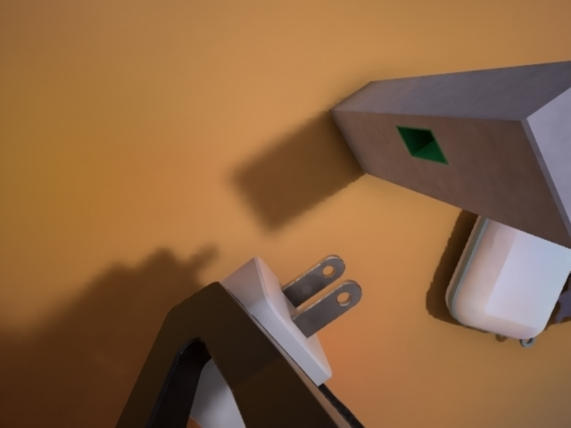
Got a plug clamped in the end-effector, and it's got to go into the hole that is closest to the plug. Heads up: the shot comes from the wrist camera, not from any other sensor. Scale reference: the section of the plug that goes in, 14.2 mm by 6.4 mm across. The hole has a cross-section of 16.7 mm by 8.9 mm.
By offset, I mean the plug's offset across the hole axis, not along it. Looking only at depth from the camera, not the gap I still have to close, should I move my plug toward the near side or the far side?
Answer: Toward the far side.
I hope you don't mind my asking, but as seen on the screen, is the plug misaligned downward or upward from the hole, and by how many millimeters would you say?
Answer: Downward, 15.5 mm
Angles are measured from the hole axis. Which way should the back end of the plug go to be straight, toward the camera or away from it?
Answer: Toward the camera, by 7°.
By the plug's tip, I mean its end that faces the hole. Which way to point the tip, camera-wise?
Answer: Away from the camera.
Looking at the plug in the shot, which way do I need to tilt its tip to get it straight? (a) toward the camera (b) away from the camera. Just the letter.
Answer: b
